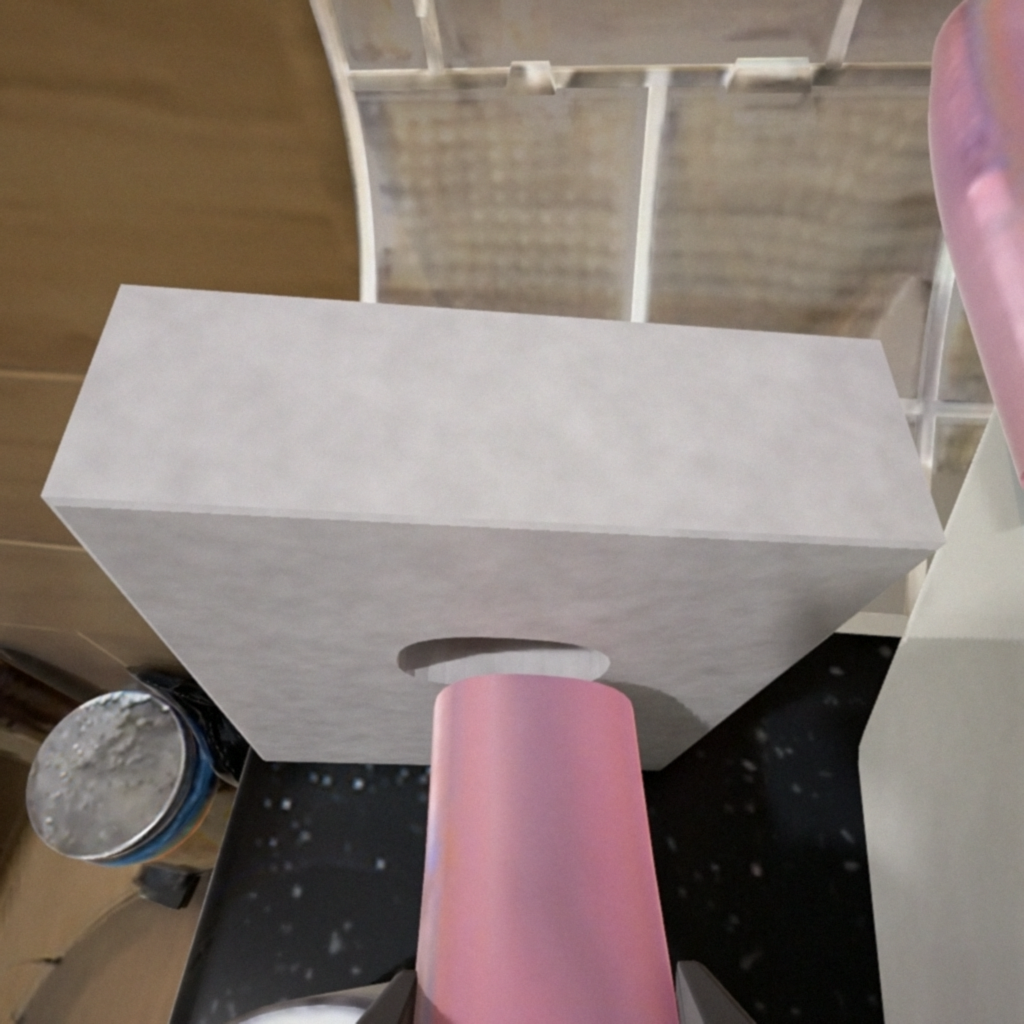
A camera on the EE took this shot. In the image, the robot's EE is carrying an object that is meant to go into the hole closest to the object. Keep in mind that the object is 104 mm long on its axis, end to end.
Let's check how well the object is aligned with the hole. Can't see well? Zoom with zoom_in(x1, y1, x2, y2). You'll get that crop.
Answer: zoom_in(240, 474, 790, 1024)
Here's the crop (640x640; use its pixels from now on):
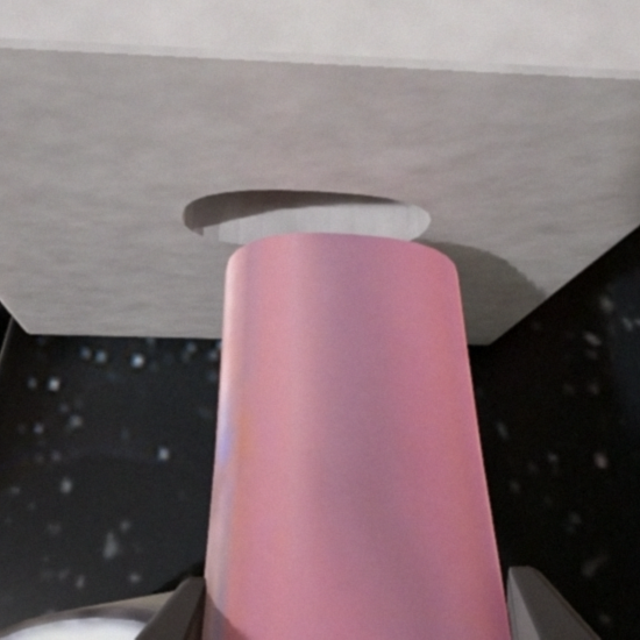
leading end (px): x=341, y=278
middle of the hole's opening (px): x=306, y=222
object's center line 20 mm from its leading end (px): x=346, y=409
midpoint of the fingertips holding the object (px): x=358, y=620
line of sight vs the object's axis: 57 deg
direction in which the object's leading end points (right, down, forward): [-0.01, -0.67, 0.74]
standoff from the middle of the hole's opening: 1.0 cm
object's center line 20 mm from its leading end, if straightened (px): x=342, y=423
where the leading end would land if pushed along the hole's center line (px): x=340, y=212
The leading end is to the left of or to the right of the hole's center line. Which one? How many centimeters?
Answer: 0.5 cm right
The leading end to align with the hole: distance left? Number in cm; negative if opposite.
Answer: 0.5
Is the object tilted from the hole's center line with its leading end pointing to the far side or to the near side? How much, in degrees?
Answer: 17 deg to the far side
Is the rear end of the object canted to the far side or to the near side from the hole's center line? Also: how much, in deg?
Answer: 17 deg to the near side
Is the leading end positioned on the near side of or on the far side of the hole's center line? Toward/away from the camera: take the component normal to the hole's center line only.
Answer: near side
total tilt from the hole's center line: 17 deg
